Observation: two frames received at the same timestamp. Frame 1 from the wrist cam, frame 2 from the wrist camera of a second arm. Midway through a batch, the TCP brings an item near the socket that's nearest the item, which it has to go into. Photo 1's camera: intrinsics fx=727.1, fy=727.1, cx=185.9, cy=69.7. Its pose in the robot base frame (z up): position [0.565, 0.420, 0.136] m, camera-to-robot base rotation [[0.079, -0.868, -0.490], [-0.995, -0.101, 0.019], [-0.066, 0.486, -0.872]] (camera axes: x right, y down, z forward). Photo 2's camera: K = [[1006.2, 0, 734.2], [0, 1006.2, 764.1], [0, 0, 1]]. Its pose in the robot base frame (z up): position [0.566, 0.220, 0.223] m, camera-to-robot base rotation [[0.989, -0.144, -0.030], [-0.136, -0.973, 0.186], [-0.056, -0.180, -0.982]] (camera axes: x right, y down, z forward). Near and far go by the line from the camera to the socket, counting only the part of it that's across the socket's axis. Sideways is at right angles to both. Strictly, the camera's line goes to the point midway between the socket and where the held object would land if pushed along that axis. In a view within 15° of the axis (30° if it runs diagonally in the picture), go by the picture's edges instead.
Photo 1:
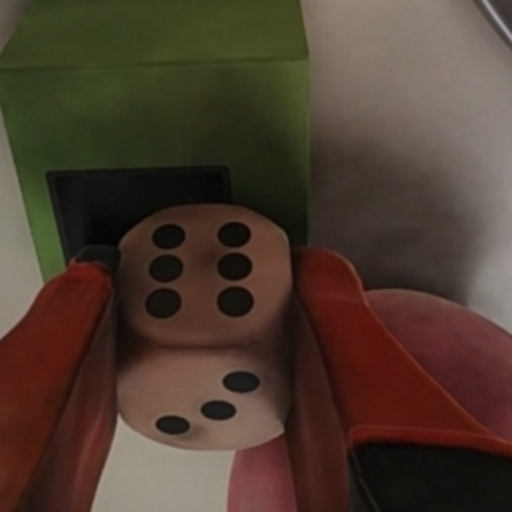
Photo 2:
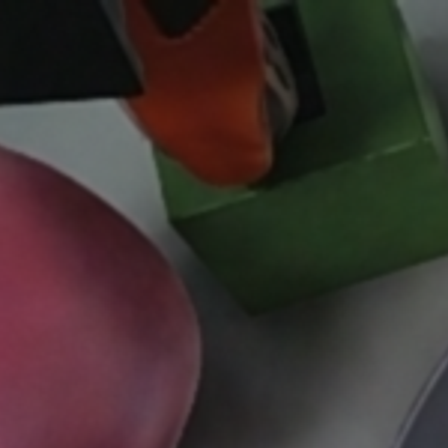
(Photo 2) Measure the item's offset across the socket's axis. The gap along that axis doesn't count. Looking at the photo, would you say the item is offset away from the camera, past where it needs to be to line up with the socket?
No

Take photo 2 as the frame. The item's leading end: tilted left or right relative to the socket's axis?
right
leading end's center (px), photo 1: [208, 258]
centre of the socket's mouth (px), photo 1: [146, 241]
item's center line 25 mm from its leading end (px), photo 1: [206, 389]
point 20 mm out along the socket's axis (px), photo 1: [132, 328]
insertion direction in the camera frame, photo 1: [0.07, -0.49, 0.87]
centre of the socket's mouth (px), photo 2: [240, 78]
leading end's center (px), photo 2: [237, 109]
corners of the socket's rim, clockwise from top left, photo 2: [161, 46], [291, 5], [320, 112], [187, 154]
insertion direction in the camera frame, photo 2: [0.06, 0.18, 0.98]
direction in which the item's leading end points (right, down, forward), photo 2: [0.16, 0.13, 0.98]
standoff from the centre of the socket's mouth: 3.4 mm
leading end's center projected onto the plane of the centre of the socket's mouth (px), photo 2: [246, 121]
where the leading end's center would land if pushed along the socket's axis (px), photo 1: [209, 245]
